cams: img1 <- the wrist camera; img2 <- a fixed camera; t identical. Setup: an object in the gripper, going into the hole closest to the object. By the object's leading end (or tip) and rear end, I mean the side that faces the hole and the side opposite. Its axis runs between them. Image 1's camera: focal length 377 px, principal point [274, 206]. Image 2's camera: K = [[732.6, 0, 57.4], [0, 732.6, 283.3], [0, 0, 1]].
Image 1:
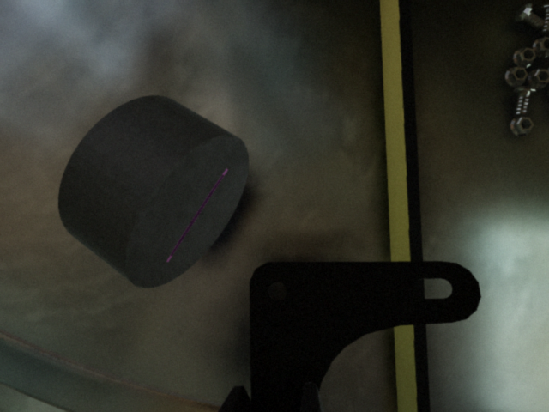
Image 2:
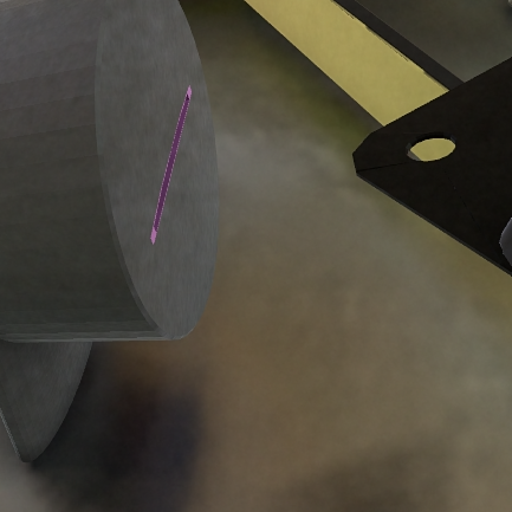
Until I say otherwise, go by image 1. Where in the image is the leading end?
[255, 268]

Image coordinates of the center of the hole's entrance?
[197, 214]

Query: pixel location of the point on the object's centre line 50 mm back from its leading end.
[363, 379]

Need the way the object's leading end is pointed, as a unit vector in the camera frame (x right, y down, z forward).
[-0.69, -0.63, 0.36]

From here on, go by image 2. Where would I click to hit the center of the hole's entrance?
[172, 156]

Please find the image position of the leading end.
[352, 154]

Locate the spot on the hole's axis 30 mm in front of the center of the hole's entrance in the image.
[350, 132]

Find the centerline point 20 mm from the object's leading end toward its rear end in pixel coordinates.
[497, 143]

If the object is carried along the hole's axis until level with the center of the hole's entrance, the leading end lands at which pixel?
[170, 176]

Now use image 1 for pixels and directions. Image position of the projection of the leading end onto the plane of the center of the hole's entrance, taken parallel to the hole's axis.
[192, 224]

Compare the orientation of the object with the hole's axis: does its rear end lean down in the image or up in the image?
Down

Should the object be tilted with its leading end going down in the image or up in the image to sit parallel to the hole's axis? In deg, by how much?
Down, 11 deg

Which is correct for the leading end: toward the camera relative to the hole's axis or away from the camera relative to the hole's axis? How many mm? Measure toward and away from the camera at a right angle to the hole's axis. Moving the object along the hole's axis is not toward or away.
Away, 1.5 mm

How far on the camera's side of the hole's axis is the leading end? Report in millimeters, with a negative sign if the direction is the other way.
-1.5

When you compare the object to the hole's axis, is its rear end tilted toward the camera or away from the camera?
Toward
